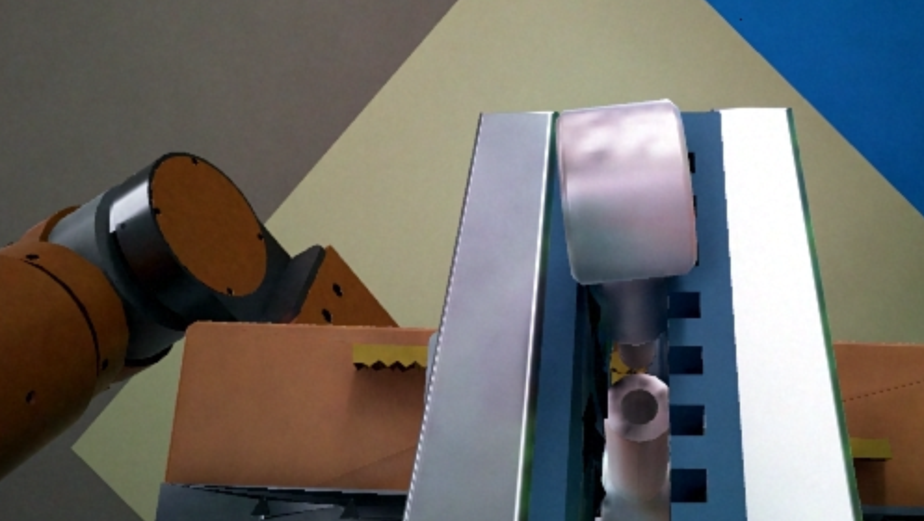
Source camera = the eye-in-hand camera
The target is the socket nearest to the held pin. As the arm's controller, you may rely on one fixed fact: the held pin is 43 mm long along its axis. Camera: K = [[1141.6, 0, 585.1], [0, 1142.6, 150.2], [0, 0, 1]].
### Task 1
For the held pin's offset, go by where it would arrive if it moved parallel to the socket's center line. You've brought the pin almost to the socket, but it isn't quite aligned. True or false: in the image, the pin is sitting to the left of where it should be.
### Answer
True

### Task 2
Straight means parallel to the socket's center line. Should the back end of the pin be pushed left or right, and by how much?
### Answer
Right, 3°

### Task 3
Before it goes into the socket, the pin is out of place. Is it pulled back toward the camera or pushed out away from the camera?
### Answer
Pushed out

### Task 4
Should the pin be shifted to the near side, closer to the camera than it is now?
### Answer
Yes

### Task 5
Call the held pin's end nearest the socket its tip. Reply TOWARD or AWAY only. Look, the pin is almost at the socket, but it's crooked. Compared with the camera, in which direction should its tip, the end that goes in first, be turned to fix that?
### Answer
TOWARD

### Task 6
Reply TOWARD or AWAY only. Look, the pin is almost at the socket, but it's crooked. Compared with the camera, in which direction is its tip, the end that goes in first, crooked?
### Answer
AWAY

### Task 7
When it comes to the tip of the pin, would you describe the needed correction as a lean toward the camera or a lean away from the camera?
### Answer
Toward
